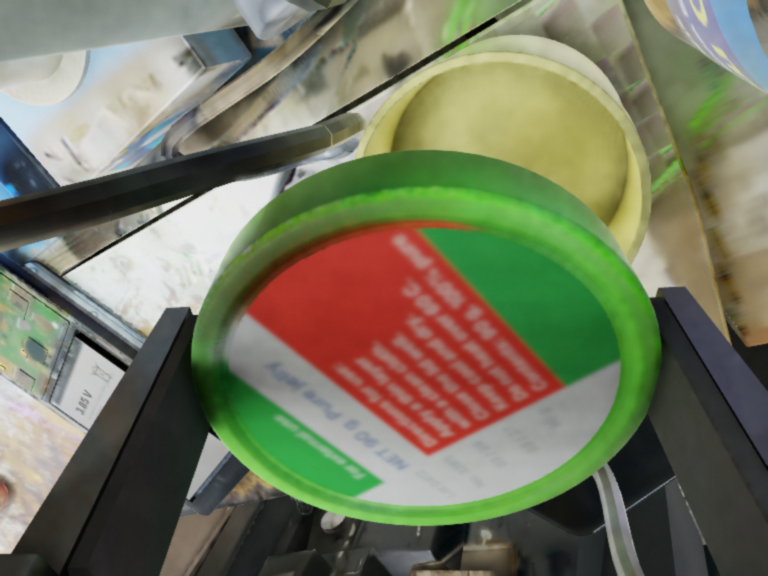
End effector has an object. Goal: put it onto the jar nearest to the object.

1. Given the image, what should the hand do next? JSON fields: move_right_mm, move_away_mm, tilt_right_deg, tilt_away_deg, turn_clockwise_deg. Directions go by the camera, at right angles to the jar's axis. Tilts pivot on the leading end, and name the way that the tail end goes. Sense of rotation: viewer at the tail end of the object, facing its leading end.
{"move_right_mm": 3.0, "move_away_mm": -11.5, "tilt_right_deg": -16, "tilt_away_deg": -2, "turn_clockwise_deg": 0}
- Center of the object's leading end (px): [419, 348]
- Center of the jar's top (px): [488, 211]
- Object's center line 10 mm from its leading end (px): [421, 391]
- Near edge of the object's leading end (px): [492, 156]
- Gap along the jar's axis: 40 mm
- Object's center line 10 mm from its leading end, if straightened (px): [404, 385]
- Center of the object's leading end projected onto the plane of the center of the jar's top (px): [459, 250]
